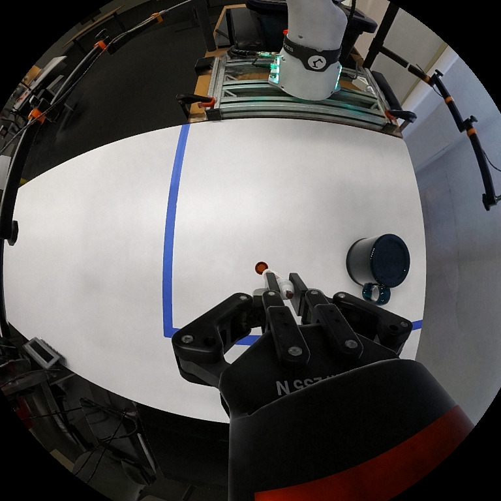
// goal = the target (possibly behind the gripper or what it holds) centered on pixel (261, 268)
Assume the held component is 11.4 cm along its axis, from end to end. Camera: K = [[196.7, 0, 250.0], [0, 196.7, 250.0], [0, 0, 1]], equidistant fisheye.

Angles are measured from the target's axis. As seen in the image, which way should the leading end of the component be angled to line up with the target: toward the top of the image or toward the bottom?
bottom
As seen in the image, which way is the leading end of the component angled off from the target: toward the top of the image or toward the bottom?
top
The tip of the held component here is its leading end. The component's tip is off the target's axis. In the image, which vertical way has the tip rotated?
Up
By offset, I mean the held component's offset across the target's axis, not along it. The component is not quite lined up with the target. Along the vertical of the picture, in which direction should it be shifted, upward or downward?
Upward
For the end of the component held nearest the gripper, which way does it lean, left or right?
right
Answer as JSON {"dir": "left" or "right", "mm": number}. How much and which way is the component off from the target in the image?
{"dir": "right", "mm": 9}
